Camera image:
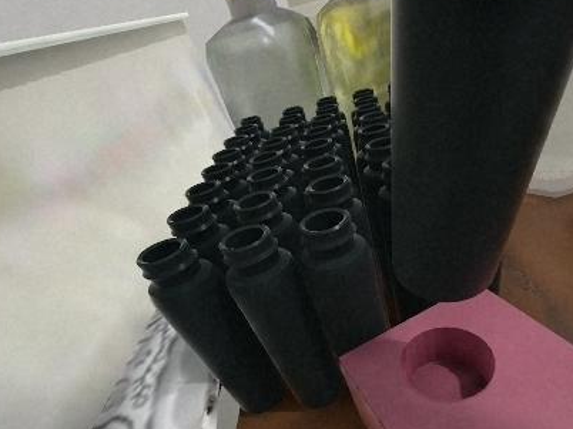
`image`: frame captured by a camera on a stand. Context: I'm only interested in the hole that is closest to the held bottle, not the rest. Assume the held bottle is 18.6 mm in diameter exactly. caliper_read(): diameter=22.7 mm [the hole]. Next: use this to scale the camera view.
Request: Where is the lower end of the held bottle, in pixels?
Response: (442, 265)

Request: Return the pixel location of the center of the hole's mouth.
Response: (446, 360)

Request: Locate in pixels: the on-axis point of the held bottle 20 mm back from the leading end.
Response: (460, 161)

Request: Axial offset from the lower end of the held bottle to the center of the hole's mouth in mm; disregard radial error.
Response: 28.4 mm

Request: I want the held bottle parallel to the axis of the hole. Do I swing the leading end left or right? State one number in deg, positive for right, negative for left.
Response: +9

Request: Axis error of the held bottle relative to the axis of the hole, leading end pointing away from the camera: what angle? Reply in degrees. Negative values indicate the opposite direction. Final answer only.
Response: +11

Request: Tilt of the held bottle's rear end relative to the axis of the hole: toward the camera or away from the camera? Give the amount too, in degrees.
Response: 11 degrees toward

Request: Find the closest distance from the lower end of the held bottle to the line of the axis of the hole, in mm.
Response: 0.1
